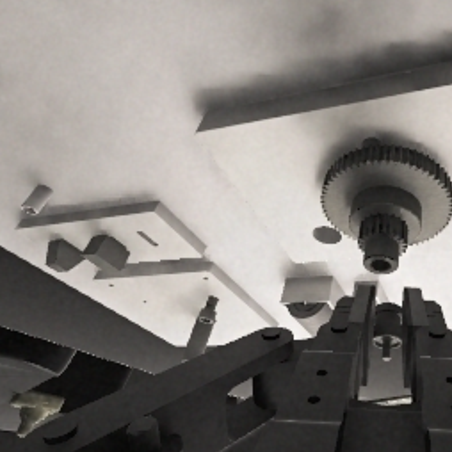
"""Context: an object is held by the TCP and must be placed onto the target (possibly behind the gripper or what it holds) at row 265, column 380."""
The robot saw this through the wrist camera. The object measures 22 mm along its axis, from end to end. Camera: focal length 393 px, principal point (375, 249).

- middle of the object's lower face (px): (388, 310)
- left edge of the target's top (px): (362, 264)
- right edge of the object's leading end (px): (404, 311)
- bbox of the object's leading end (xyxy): [372, 301, 404, 318]
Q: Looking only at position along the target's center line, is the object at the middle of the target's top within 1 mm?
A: no
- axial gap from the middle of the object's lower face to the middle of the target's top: 16 mm
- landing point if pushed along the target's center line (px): (391, 277)
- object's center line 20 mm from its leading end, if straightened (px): (385, 356)
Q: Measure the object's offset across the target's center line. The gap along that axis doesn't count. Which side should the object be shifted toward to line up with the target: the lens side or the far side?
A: the lens side
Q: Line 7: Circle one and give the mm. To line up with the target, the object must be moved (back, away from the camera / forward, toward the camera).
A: Forward, toward the camera, 9 mm
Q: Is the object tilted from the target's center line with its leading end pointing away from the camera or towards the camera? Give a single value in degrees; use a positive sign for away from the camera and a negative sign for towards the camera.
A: 5
